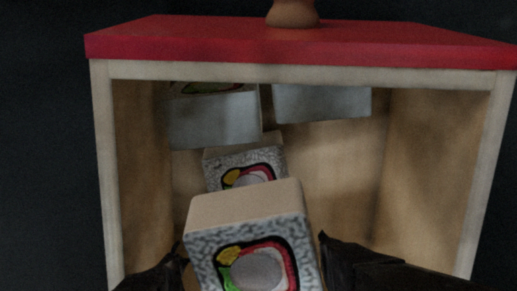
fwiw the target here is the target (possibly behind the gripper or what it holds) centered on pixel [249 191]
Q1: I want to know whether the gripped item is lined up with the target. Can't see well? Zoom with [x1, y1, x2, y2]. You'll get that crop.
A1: [120, 11, 400, 291]
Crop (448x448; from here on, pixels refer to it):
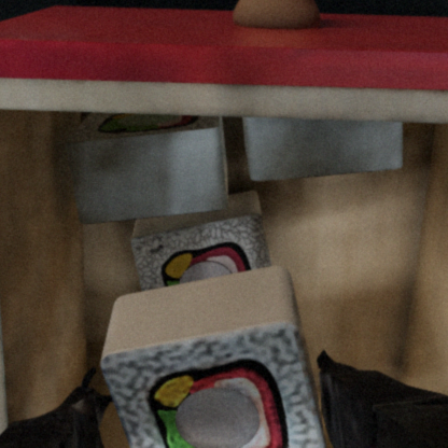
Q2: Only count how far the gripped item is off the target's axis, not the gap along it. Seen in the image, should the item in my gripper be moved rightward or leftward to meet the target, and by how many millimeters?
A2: Leftward, 2.6 mm
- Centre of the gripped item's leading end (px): (218, 347)
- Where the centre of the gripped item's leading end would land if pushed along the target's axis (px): (217, 267)
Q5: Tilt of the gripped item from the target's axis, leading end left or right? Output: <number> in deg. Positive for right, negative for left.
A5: 0
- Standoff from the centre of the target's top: 43.1 mm
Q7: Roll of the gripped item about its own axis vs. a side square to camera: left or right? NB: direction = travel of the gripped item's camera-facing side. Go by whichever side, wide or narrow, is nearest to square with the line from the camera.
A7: Left
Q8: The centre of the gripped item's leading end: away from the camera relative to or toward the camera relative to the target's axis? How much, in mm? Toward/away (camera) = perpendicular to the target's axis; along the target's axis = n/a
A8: Toward, 6.5 mm
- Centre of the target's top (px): (207, 288)
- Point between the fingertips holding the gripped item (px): (216, 387)
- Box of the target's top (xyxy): [126, 214, 285, 358]
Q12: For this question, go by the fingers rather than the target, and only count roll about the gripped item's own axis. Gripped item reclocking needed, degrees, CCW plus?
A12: -10°
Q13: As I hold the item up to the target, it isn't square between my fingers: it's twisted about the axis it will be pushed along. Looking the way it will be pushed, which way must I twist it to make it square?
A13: Clockwise
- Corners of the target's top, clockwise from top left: (126, 242), (260, 214), (285, 332), (159, 358)
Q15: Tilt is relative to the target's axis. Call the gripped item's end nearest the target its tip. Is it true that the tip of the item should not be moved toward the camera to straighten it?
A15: Yes
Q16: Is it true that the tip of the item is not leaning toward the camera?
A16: No
